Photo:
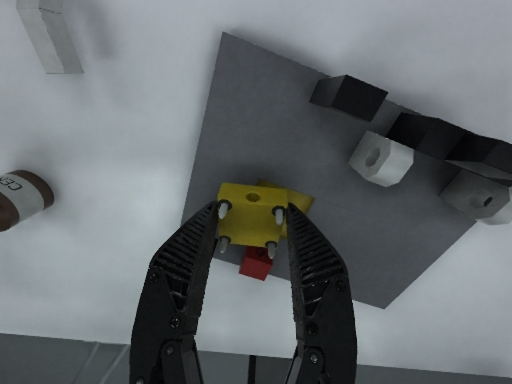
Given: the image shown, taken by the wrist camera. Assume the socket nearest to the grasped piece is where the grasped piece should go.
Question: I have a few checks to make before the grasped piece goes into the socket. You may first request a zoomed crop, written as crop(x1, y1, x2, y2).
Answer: crop(160, 110, 340, 290)
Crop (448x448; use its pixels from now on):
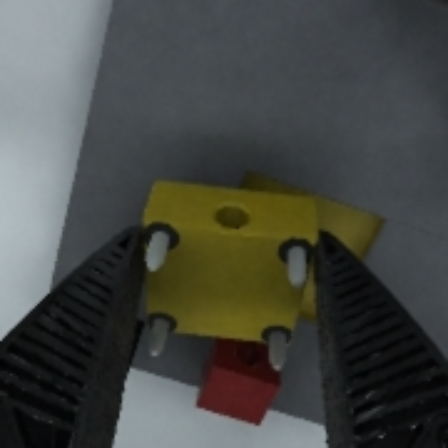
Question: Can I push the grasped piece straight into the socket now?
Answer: Not yet. Tilt the grasped piece's tail end 12° towards the camera, pivoting on its leading end. Twist it 13° clockwise, as seen from its tail end. Move the grasped piece 19.7 mm right and 7.3 mm away from the camera. Then guide it straight in.
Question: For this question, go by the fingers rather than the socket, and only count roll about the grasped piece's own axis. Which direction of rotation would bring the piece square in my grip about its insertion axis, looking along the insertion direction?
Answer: Counterclockwise
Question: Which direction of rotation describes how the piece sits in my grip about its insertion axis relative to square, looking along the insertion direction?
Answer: Clockwise
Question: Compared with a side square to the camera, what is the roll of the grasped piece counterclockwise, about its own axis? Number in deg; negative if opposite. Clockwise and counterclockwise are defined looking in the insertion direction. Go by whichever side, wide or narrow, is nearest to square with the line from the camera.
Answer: 0
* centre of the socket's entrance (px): (289, 255)
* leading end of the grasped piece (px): (229, 244)
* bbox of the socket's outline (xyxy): [199, 169, 388, 329]
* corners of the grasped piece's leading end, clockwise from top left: (156, 178), (314, 196), (289, 300), (157, 285)
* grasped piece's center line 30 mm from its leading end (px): (220, 321)
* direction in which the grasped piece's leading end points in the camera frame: [0.07, -0.62, 0.78]
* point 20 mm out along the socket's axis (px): (291, 292)
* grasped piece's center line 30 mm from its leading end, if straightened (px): (220, 304)
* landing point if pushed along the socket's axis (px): (230, 233)
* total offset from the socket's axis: 21.0 mm
